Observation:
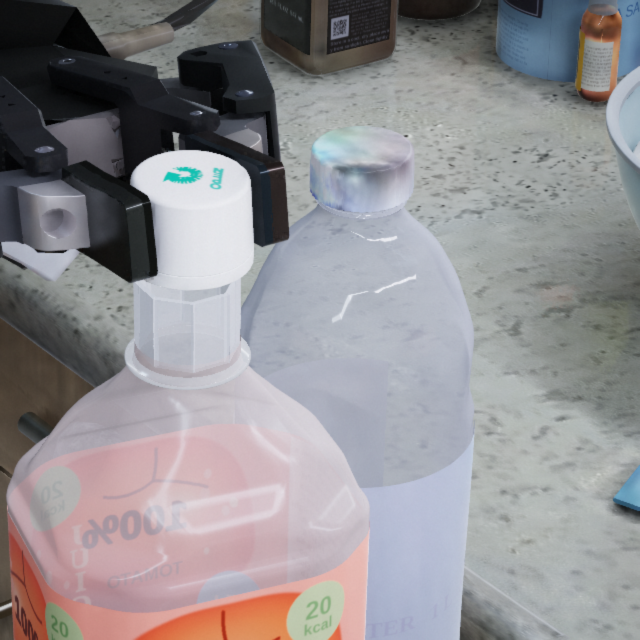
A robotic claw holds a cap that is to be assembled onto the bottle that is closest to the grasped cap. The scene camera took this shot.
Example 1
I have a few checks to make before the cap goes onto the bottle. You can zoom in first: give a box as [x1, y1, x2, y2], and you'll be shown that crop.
[70, 110, 320, 360]
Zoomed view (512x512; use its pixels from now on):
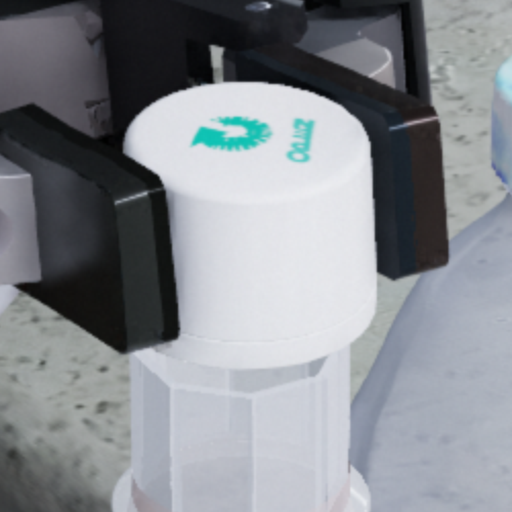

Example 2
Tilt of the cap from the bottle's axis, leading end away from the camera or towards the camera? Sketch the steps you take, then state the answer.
If it were straight, the cap would be seen about 61° from end-on
It's seen about 59° from end-on
Its top leans 61 - 59 = 2° towards the camera, so its leading end points away from the camera
=> away

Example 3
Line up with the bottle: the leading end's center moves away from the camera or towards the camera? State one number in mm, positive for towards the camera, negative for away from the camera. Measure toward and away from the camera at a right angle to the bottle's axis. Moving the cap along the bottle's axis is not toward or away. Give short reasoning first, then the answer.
Leading end at [243, 301], bottle at [239, 344]
Gap along the axis ≈ 7.0 mm
Pushed straight on, it lands at [243, 351]
Its miss has a component of 7.2 px towards the camera
Scale that way ≈ 3.95 px/mm
Offset = 7.2 / 3.95 = 1.8 mm
=> -1.8
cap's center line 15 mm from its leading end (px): [246, 195]
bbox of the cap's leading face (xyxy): [111, 235, 375, 370]
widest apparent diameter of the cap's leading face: 265 px
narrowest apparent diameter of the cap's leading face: 135 px
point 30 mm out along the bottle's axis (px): [238, 128]
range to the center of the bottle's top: 65.3 cm
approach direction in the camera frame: [-0.02, 0.86, 0.50]
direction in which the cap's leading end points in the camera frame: [-0.05, 0.85, 0.53]
